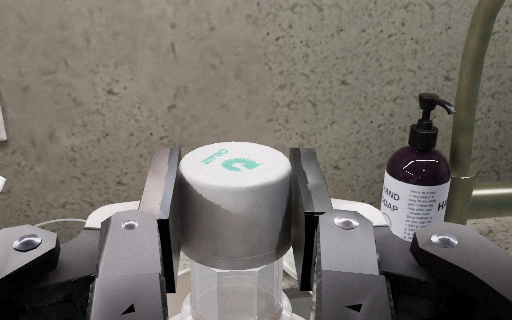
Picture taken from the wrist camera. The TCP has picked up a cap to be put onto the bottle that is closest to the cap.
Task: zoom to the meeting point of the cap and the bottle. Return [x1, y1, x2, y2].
[130, 130, 320, 320]
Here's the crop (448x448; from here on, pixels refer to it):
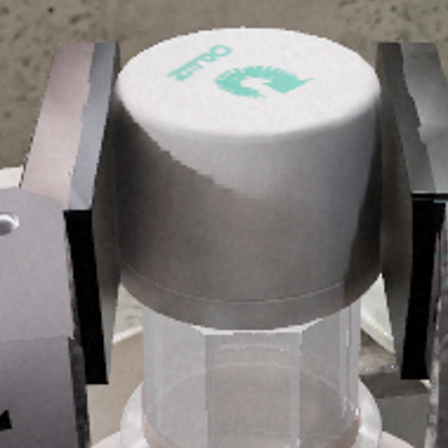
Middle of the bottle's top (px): (251, 270)
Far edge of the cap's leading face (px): (248, 183)
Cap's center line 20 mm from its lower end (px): (247, 100)
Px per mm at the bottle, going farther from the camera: 4.7
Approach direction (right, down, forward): [-0.01, 0.91, 0.40]
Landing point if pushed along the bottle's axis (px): (248, 258)
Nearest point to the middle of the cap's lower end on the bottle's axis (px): (251, 262)
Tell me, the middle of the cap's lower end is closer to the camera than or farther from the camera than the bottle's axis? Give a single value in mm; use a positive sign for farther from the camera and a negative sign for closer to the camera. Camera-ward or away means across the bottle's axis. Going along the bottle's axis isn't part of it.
2.5
